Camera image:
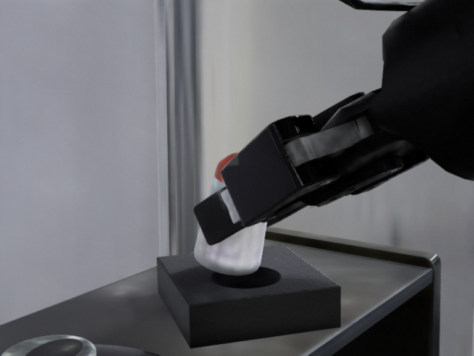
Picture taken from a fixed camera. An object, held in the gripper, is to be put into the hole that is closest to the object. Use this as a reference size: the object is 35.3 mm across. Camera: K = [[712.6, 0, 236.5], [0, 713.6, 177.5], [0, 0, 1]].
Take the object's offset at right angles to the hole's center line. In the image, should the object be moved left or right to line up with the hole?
Right
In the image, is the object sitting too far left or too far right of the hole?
Left
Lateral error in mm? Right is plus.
-10 mm
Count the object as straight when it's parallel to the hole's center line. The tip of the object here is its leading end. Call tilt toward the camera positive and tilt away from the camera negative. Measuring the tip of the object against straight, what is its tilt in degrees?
-9°
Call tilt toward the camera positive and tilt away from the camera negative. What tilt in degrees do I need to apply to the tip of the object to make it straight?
+9°
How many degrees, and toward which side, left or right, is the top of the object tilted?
12 degrees, right
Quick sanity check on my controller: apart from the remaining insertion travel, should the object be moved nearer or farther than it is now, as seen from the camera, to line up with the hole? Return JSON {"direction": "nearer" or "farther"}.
{"direction": "nearer"}
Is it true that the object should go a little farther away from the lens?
No
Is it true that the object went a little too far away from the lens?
Yes
